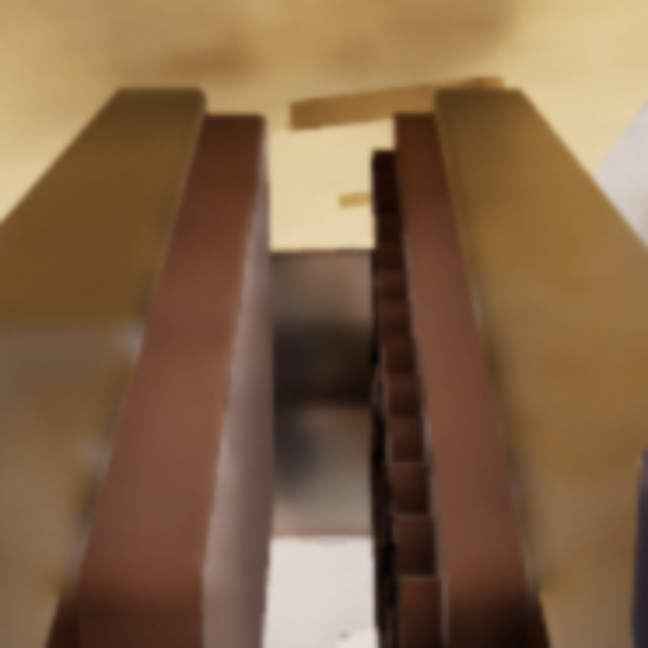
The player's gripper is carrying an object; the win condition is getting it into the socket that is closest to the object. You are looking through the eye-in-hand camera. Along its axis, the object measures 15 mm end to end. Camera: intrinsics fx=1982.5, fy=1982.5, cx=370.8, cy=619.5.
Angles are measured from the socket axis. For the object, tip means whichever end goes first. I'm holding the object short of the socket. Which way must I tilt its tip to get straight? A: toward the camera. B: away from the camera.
A

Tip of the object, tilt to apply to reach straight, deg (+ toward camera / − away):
4.5°

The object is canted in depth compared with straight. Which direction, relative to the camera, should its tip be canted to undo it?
Toward the camera

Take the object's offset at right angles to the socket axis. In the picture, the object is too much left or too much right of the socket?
Too much left

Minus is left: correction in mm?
5.0 mm

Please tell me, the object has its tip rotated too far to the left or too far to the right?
Too far to the right.

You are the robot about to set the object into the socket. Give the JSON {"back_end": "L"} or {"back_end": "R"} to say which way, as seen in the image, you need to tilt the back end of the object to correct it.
{"back_end": "R"}

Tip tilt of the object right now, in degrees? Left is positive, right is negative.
-5.8°

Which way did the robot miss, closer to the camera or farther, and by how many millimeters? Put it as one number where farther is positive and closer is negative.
-3.7 mm

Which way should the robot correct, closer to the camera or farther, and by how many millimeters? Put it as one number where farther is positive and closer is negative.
+3.7 mm

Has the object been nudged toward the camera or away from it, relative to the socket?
Toward it
